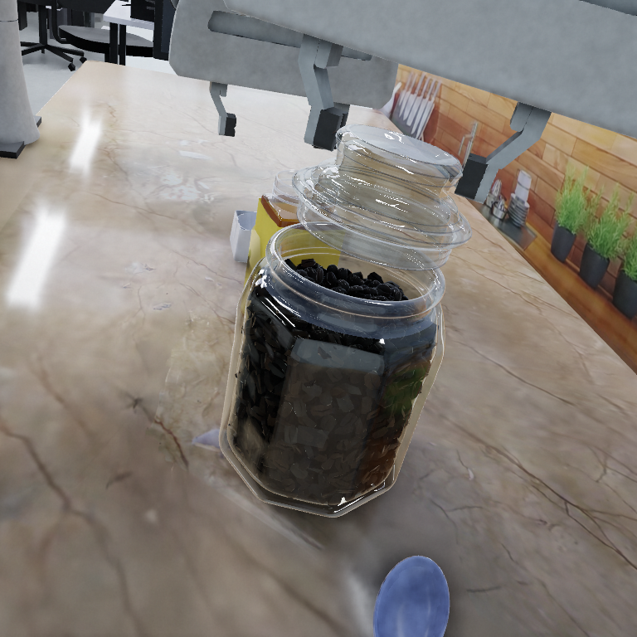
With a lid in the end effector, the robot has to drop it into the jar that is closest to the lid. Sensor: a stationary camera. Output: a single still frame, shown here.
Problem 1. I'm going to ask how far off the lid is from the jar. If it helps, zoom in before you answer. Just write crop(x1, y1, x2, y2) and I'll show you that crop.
crop(220, 60, 550, 390)
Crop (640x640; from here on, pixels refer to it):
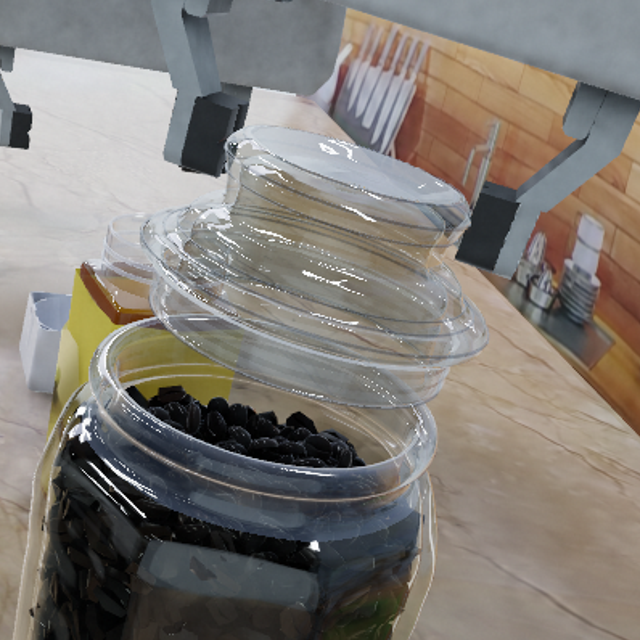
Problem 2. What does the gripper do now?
Swing the lid's tail end 4° to the left and 3° nearer to the camera, pivoting on its lower end. Shift the lid 3.8 mm to the left and 2.1 mm nearer to the camera. Then push it straight in.
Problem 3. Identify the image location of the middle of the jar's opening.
[267, 385]
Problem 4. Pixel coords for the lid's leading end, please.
[294, 338]
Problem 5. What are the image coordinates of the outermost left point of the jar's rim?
[116, 346]
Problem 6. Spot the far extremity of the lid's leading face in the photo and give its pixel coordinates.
[304, 296]
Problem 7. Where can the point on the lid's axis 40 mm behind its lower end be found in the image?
[344, 191]
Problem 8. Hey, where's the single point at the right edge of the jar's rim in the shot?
[421, 424]
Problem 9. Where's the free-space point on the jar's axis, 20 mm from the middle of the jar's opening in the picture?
[285, 316]
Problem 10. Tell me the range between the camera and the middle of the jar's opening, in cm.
29.7 cm
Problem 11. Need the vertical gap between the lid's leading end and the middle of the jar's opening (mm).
13.9 mm
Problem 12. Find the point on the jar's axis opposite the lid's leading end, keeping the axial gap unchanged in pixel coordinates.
[280, 338]
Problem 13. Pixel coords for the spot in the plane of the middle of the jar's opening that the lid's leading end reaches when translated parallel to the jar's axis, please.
[282, 385]
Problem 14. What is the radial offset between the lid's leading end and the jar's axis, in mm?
4.4 mm
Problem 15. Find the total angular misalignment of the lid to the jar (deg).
5°
